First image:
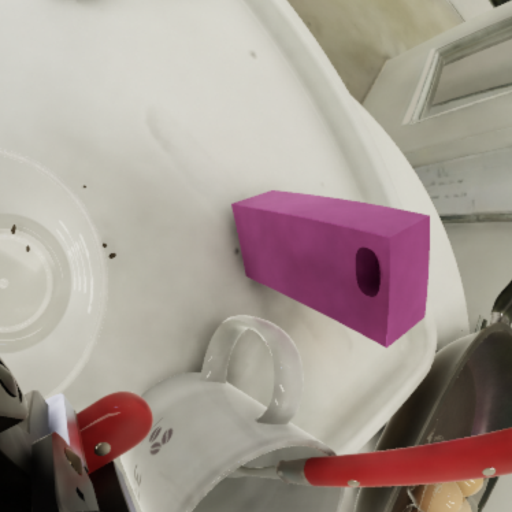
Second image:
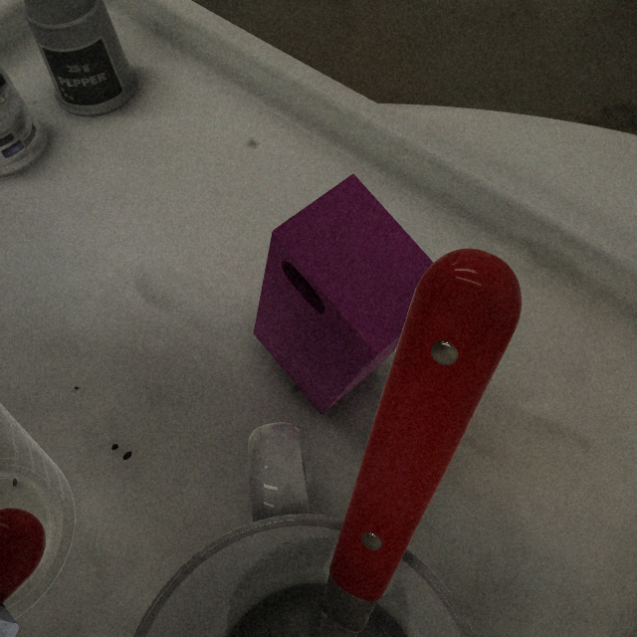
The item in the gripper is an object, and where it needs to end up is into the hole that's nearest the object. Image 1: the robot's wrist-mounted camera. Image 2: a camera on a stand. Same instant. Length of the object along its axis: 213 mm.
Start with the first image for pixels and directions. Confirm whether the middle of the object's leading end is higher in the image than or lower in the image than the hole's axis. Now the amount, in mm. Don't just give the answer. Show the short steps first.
Leading end at (148, 404), hole at (367, 272)
Gap along the axis ≈ 89.9 mm
Pushed straight in, it lands at (368, 286)
Its miss has a component of 12.7 px down in the image
Scale that way ≈ 2.74 px/mm
Offset = 12.7 / 2.74 = 4.6 mm
Final answer: lower, 4.6 mm

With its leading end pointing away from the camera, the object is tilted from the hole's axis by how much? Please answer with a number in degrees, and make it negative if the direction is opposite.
-3

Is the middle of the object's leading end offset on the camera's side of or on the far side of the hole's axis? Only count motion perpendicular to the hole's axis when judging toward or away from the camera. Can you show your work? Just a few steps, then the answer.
The first image: leading end at (148, 404), hole at (367, 272)
The second image: leading end at (35, 516), hole at (303, 287)
Let g be the gap along the axis, d the offset away from the first image's camera, and s the offset downward in the first image
s ≈ 4.6 mm
In the first image it looks 65.4 mm out along the axis: 0.7 g + 0.71 d - 0.02 s = 65.4
In the second image it looks 5.4 mm across the axis (down is positive): 0.77 d + 0.64 s = 5.4
Solving: g = 90.3 mm, d = 3.2 mm
Final answer: far side

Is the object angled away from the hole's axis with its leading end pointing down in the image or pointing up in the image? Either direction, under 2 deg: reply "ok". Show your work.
Leading end at (148, 404)
10 mm back along its center line: (118, 423)
If it were straight, that would be at (115, 418)
The difference has a component of 5.6 px down in the image
At about 3.57 px/mm, that's 5.6 / 3.57 = 1.6 mm
Its rear end leans asin(1.6 / 10) = 9° that way, so its leading end points up in the image
Final answer: up
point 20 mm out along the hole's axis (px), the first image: (332, 292)
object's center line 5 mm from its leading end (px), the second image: (19, 533)
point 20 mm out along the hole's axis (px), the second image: (247, 328)
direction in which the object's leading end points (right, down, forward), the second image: [0.64, -0.68, 0.37]
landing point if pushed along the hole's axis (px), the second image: (316, 301)

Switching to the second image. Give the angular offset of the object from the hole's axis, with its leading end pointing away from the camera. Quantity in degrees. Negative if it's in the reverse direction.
5

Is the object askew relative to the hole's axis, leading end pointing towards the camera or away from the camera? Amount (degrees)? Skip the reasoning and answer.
away, 5 deg
